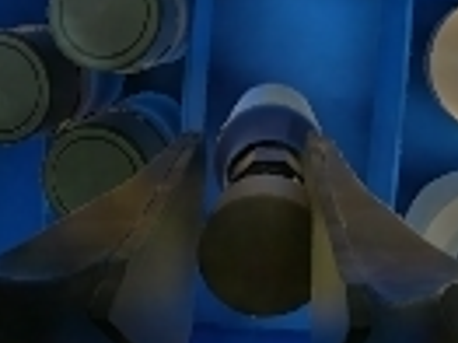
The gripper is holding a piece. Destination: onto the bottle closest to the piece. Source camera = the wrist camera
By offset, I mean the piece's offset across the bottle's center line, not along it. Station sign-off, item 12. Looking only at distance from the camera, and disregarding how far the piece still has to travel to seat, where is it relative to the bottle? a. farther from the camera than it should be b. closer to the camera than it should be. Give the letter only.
a

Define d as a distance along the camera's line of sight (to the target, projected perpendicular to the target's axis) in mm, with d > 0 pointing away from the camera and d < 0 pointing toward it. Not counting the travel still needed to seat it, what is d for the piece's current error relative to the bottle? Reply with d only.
3.3

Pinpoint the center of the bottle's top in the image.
(268, 198)

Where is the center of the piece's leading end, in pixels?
(266, 231)

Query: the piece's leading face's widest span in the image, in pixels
118 px

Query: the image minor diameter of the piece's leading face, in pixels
111 px

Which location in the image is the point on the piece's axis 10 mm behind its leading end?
(265, 245)

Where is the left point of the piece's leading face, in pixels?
(207, 227)

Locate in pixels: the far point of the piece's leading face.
(263, 285)

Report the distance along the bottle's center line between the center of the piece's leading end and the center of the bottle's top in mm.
Unclear when looking along the axis: probably 3 to 20 mm. A side view would settle it.

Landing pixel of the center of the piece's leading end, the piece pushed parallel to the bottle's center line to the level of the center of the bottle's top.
(267, 210)
